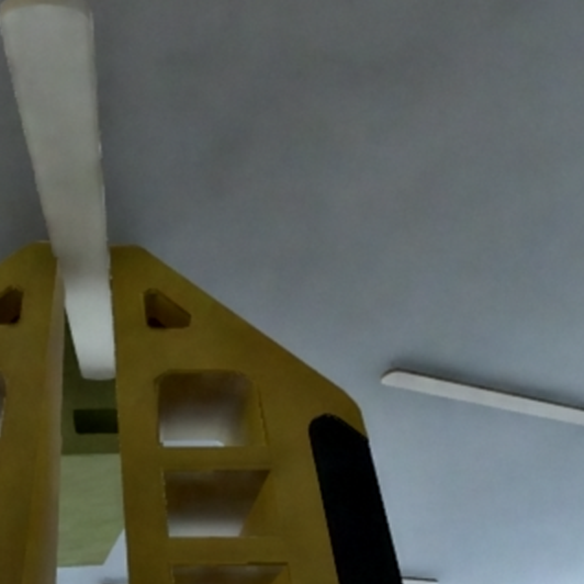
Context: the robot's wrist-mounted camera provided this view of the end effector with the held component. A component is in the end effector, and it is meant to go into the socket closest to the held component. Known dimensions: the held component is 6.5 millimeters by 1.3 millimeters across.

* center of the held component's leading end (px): (99, 376)
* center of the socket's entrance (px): (101, 421)
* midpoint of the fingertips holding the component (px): (83, 258)
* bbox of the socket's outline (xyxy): [71, 408, 130, 434]
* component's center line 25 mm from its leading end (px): (95, 349)
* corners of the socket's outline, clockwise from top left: (71, 409), (125, 408), (130, 433), (75, 434)
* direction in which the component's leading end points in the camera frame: [0.04, 0.20, 0.98]
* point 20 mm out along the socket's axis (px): (125, 364)
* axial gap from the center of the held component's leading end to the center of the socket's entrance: 3 mm
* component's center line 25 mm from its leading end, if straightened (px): (130, 300)
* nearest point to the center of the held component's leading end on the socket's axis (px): (104, 413)
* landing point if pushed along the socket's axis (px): (96, 384)
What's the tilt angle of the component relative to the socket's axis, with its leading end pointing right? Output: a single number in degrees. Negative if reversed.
+5
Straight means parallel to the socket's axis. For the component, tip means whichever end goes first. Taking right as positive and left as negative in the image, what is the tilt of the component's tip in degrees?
5°
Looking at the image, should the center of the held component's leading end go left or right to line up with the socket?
right
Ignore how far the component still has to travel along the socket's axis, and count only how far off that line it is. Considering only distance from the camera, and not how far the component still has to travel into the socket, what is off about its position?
It is too far from the camera
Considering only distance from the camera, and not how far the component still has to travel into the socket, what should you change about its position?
Move it closer to the camera
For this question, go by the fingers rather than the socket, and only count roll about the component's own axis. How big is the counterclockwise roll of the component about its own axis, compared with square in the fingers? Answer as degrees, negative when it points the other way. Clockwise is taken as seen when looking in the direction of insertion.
-1
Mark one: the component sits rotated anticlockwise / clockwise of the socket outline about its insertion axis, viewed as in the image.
clockwise
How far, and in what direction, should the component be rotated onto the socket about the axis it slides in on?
7 degrees counterclockwise
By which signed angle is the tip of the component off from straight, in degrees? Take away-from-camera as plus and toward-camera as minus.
+26°
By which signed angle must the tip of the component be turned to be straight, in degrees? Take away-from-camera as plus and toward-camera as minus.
-26°
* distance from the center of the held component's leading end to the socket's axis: 8 mm
